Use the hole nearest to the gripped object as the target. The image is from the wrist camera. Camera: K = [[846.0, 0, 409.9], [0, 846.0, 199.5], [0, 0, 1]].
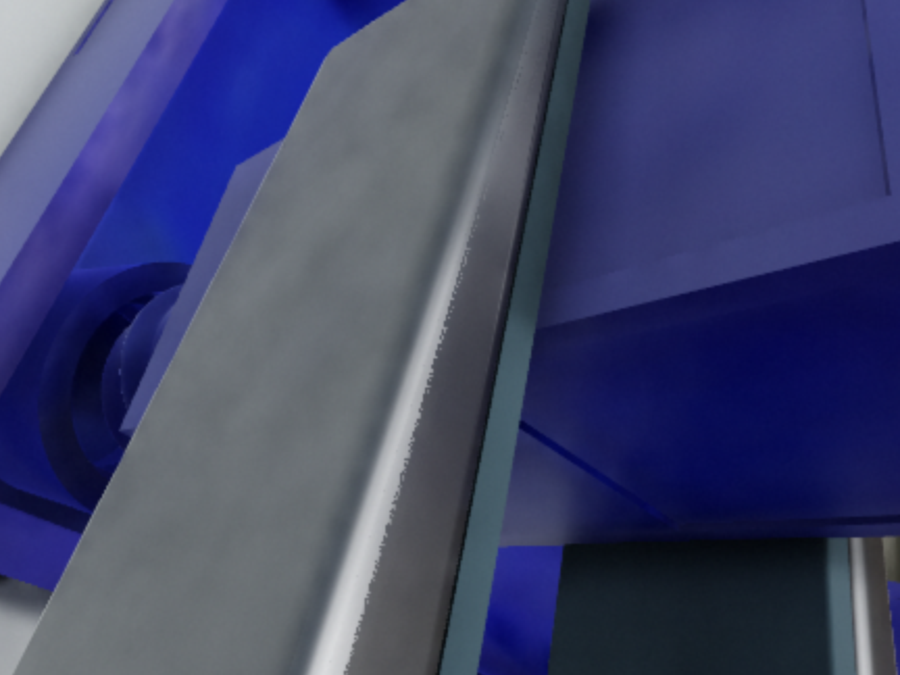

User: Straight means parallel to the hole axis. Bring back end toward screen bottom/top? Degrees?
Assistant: Toward screen bottom, 11°
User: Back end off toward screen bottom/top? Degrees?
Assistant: Toward screen top, 11°
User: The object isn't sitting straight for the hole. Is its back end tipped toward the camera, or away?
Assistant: Toward
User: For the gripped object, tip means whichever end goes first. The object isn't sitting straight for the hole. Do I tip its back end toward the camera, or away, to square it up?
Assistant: Away
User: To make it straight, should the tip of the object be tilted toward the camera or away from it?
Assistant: The tip should be tilted 3° toward the camera.
